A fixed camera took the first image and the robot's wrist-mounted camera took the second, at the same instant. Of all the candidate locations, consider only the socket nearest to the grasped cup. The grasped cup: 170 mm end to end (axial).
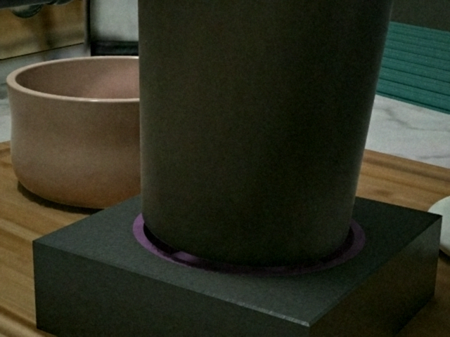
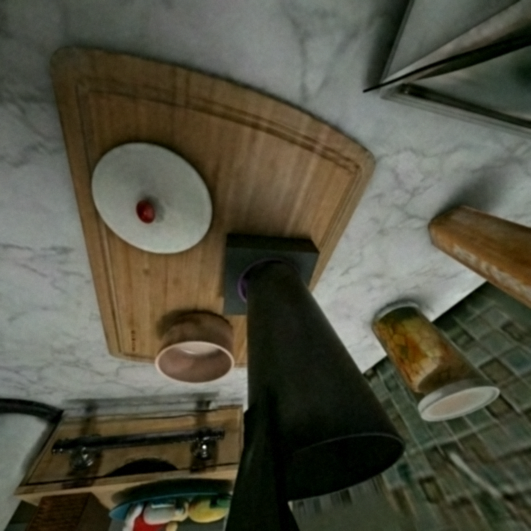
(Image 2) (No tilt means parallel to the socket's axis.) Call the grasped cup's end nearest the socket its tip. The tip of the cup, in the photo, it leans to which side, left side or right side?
left
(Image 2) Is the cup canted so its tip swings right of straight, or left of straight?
Left
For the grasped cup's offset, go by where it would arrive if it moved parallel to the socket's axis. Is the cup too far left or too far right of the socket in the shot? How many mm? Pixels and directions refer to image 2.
Right, 5.0 mm
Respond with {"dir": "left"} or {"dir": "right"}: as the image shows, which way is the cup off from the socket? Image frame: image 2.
{"dir": "right"}
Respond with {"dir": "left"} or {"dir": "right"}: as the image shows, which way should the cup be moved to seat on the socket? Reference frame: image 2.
{"dir": "left"}
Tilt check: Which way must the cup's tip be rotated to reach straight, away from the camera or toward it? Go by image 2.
The tip must be rotated 3° toward the camera.
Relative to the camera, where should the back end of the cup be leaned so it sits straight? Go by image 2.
Away from the camera
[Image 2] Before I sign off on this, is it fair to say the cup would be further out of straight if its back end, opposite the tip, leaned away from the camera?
No
